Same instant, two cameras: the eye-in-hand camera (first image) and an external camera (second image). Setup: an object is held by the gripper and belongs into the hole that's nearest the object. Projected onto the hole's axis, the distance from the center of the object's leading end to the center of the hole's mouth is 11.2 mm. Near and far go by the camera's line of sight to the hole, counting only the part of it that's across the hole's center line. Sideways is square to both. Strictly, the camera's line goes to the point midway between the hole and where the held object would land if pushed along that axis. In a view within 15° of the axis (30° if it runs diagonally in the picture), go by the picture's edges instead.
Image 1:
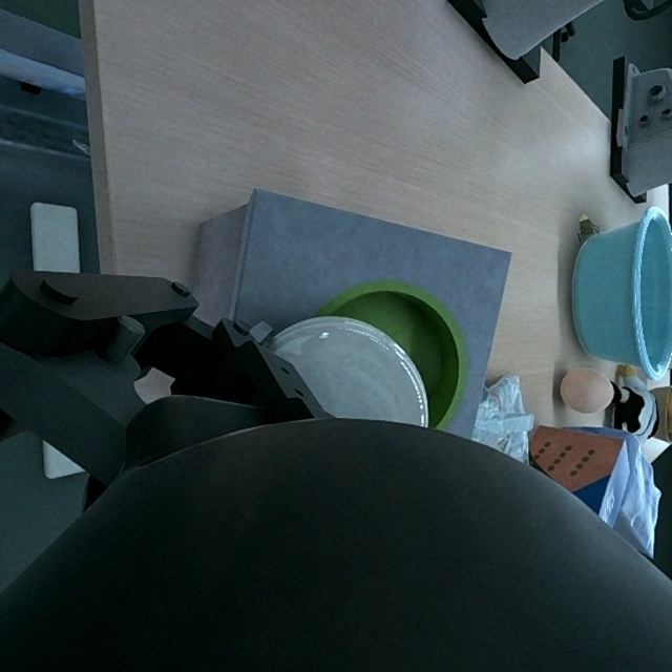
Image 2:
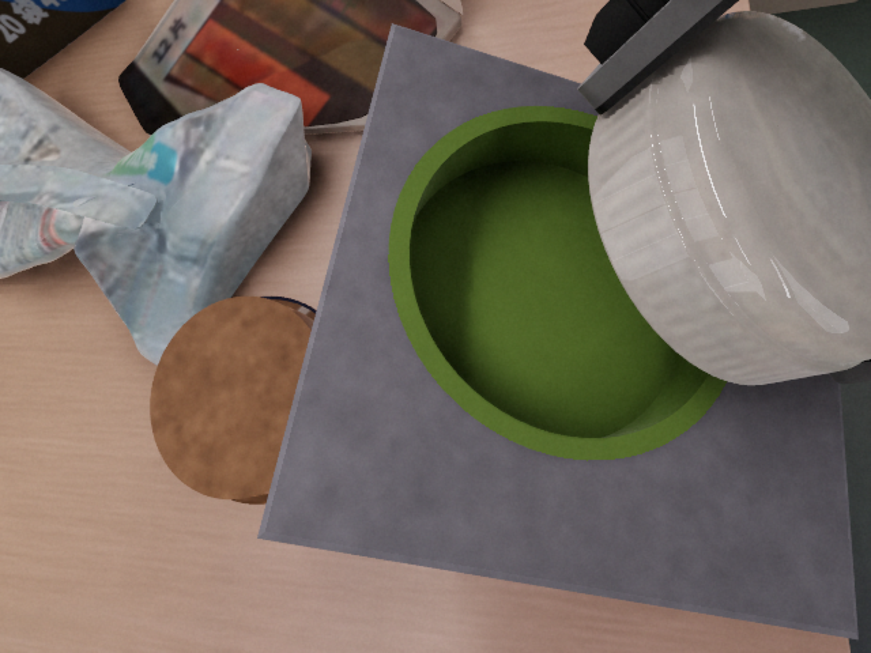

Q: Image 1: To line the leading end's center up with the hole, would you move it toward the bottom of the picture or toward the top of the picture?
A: Up

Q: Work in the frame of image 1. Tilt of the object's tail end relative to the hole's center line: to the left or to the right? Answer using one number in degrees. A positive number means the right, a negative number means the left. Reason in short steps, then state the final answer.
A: Leading end at x=331, y=403
10 mm back along its center line: x=331, y=411
If it were straight, that would be at x=338, y=411
The difference has a component of 6.5 px to the left
At about 2.56 px/mm, that's 6.5 / 2.56 = 2.5 mm
Its tail end leans asin(2.5 / 10) = 14° that way, so its leading end points to the right
Answer: -14
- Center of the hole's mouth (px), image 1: x=384, y=375
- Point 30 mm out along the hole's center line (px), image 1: x=414, y=393
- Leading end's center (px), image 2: x=713, y=224
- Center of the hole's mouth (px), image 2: x=576, y=266
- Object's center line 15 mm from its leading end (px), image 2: x=782, y=191
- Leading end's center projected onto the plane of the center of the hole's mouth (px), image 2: x=680, y=246
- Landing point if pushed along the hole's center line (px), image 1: x=324, y=396
